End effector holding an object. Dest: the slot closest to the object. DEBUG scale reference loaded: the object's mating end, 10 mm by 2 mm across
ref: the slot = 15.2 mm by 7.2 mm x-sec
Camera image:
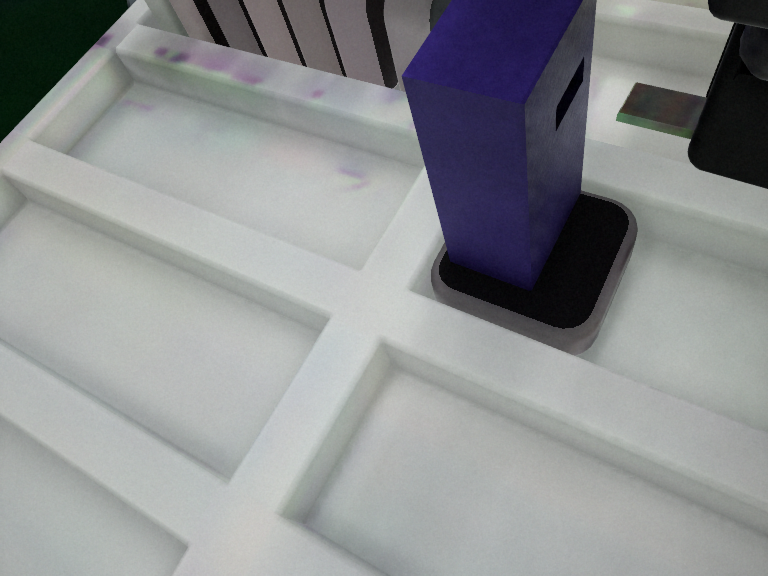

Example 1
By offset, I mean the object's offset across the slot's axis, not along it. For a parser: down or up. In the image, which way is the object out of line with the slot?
up
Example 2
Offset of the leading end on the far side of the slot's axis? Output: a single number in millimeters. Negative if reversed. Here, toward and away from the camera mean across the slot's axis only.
-3
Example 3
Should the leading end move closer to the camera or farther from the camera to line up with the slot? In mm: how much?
Farther, 3 mm
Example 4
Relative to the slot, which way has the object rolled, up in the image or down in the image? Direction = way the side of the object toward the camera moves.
Up
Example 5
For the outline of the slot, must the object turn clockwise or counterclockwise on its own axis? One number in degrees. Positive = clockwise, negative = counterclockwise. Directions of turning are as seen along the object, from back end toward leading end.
-7.5
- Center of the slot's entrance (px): [570, 93]
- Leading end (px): [625, 100]
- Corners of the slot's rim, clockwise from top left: [584, 54], [582, 80], [555, 132], [556, 108]
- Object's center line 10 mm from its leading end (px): [678, 113]
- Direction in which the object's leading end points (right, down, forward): [-0.84, -0.36, 0.41]
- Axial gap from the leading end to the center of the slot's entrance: 12 mm
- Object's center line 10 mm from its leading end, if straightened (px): [678, 112]
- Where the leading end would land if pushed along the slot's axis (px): [568, 88]
